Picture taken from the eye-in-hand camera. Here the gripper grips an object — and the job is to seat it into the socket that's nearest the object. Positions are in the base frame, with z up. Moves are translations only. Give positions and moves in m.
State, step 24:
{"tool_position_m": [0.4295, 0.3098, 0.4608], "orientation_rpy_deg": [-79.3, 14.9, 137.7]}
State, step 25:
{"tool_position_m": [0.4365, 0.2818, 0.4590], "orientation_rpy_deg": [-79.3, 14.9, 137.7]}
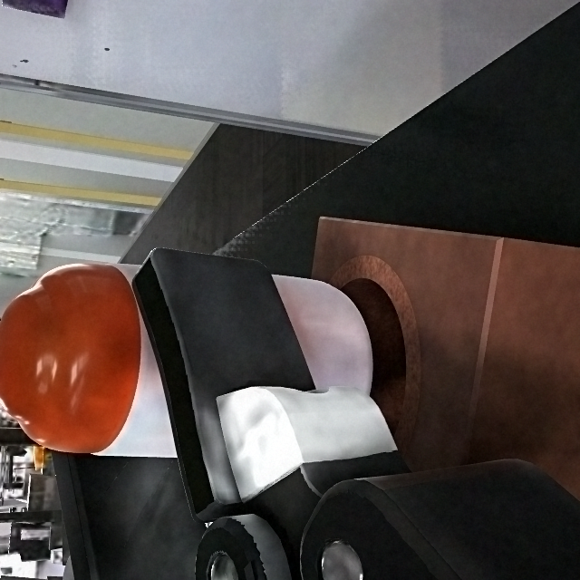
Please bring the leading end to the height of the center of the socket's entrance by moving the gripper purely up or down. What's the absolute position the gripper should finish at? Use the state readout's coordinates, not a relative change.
[0.4365, 0.2818, 0.4507]
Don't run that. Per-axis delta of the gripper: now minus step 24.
[0.0070, -0.0280, -0.0018]
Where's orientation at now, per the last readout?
[-79.3, 14.9, 137.7]
